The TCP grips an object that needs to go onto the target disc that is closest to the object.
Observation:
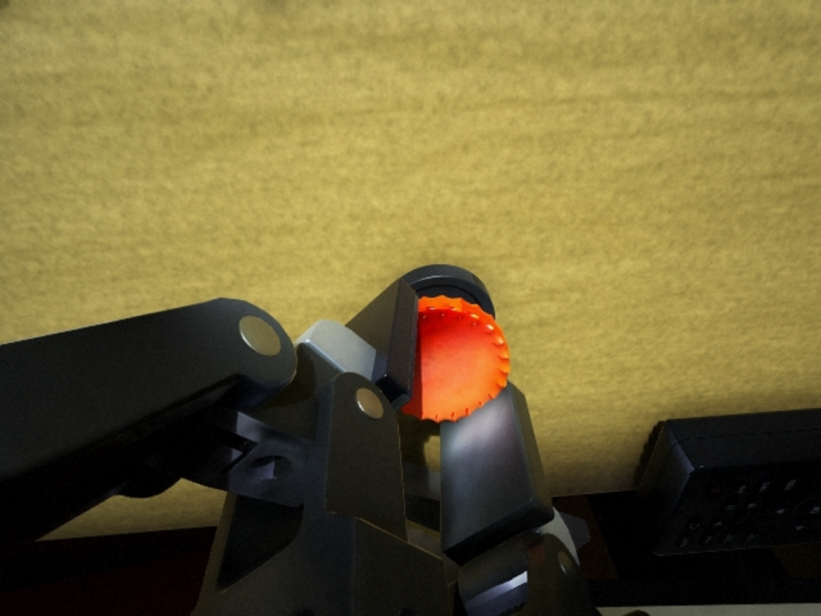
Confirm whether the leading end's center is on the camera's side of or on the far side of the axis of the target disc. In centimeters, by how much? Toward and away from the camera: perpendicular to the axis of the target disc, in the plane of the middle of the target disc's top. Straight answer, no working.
0.65 cm to the camera's side
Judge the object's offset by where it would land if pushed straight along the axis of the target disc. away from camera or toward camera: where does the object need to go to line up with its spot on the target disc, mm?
away from camera, 6.5 mm
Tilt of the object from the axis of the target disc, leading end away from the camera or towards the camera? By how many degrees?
8.1° away
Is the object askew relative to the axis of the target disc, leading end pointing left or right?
right
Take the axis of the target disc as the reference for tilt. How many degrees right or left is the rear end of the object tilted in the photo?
5.8° left.
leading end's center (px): [439, 353]
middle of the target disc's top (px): [438, 324]
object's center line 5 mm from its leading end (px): [439, 365]
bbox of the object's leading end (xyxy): [373, 293, 507, 406]
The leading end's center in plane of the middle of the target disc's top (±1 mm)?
no
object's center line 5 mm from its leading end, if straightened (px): [442, 368]
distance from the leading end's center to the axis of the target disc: 0.66 cm
